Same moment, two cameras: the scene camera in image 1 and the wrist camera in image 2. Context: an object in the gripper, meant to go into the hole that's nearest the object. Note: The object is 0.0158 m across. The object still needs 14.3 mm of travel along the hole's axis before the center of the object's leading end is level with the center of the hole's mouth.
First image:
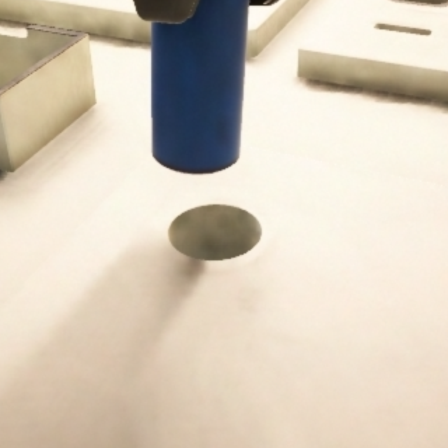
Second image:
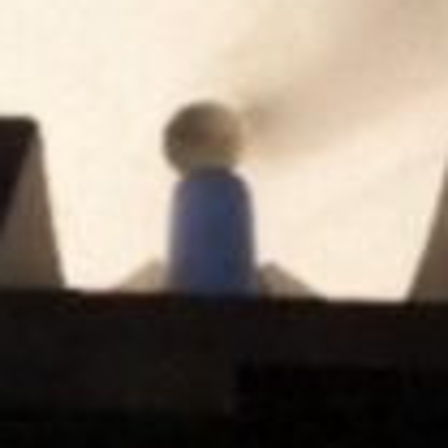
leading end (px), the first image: (195, 154)
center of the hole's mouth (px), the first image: (214, 230)
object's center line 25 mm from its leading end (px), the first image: (199, 19)
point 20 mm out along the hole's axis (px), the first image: (211, 136)
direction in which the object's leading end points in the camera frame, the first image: [-0.05, 0.86, 0.50]
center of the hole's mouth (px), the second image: (205, 141)
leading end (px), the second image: (211, 204)
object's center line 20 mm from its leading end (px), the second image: (211, 273)
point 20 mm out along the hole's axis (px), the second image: (213, 197)
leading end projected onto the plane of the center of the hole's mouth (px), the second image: (205, 163)
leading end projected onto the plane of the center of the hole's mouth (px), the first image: (198, 218)
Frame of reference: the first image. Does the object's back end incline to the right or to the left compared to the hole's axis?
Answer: right
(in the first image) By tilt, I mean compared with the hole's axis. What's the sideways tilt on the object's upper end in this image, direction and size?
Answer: Right, 4°
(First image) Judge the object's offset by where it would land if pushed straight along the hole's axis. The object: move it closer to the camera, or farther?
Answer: Closer
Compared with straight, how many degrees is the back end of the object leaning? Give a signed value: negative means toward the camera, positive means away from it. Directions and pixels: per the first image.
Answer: +3°
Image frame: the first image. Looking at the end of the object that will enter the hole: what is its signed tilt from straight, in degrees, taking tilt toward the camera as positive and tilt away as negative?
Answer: 3°
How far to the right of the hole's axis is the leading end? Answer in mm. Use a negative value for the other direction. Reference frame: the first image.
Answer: -2.9
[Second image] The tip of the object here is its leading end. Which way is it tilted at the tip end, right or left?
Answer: right
